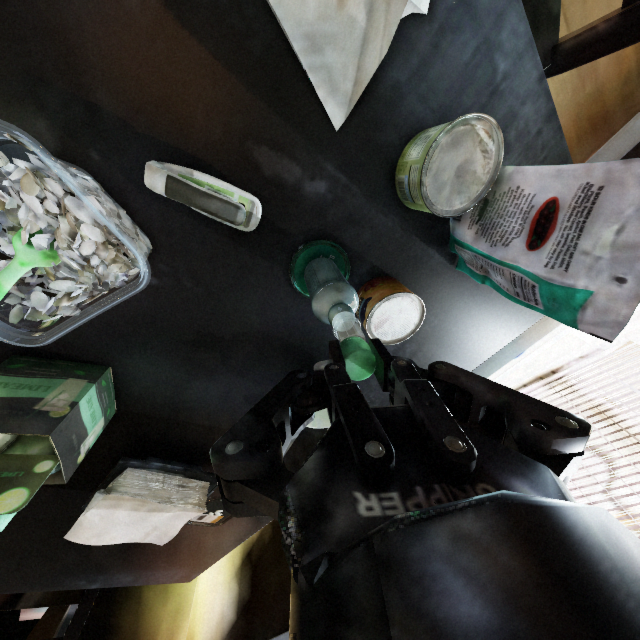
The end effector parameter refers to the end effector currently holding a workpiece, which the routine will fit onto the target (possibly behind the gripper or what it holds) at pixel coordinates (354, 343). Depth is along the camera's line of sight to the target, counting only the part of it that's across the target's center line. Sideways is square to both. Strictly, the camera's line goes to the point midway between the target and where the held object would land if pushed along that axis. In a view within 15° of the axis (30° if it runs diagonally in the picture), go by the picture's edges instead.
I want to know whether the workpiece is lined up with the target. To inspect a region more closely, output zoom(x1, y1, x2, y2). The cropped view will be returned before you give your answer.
zoom(300, 310, 400, 410)
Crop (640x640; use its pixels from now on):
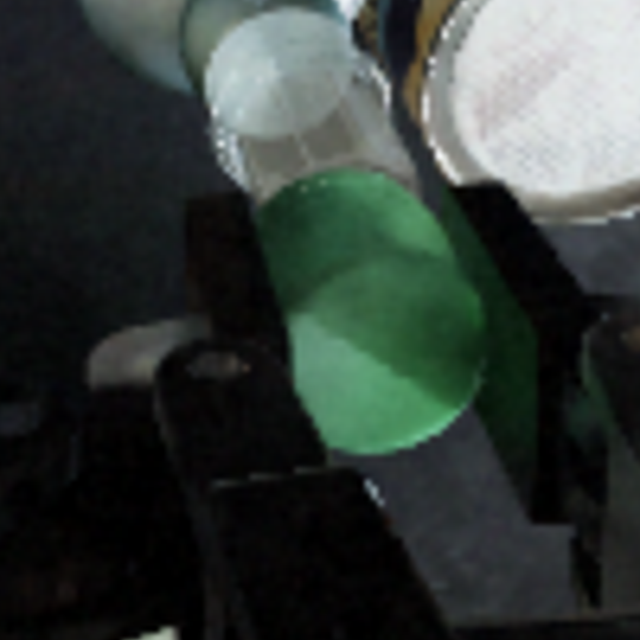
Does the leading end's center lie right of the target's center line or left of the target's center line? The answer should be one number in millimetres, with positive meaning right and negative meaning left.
-3.6
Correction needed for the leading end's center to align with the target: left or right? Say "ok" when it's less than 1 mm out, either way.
right
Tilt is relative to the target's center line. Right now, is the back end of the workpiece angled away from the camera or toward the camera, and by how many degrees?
Toward the camera, 16 degrees
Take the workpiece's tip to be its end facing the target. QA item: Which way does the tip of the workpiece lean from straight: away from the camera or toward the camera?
The tip leans 16° away from the camera.
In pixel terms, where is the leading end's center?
(337, 263)
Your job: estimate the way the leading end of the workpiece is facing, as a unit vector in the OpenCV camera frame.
[-0.05, -0.30, 0.95]
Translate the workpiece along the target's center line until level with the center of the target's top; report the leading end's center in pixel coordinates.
(319, 223)
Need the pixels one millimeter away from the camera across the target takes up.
5.9
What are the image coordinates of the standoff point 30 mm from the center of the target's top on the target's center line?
(428, 386)
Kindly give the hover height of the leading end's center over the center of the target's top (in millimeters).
7.8 mm
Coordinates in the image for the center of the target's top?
(346, 214)
